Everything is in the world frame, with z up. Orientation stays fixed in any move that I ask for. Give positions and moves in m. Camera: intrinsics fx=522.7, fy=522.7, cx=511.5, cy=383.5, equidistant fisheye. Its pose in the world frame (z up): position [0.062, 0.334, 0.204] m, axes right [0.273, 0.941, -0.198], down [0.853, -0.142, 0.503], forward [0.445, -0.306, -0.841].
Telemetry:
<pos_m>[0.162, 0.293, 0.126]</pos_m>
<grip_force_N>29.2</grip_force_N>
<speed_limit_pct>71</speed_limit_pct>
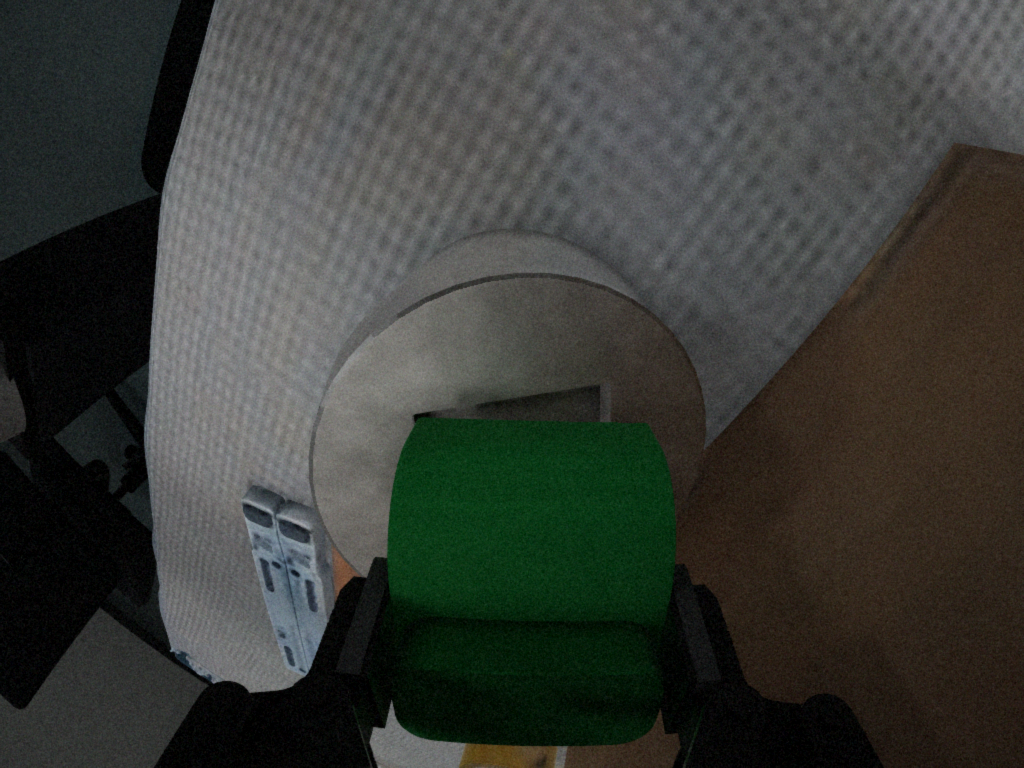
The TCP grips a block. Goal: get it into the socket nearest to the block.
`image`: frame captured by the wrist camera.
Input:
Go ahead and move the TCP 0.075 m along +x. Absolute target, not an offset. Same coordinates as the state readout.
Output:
[0.237, 0.293, 0.126]

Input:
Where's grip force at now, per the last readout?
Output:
29.2 N

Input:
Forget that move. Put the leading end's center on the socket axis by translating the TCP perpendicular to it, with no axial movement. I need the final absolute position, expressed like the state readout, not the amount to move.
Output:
[0.168, 0.295, 0.125]
